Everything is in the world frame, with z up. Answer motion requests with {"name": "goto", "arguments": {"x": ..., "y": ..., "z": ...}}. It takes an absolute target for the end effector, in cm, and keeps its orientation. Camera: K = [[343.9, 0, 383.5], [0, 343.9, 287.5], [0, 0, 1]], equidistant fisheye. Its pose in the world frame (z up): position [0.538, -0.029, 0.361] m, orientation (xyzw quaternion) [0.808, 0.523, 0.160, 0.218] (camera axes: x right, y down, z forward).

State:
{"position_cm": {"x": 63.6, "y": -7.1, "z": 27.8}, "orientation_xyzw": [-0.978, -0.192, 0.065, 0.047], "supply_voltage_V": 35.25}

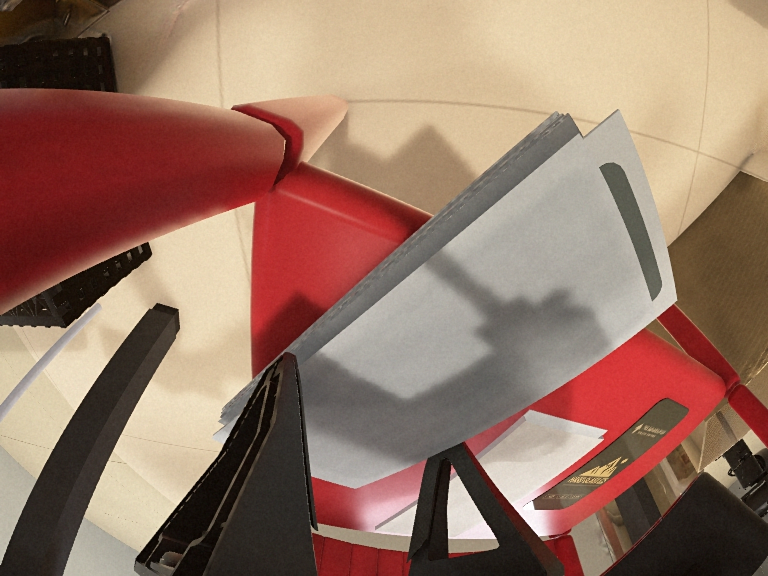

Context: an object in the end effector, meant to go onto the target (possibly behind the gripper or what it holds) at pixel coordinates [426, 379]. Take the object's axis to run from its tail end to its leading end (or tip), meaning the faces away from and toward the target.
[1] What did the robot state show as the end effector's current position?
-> {"x": 63.6, "y": -7.1, "z": 27.8}
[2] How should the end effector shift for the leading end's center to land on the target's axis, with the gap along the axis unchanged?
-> {"name": "goto", "arguments": {"x": 64.0, "y": -7.6, "z": 27.8}}
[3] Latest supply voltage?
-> 35.25 V
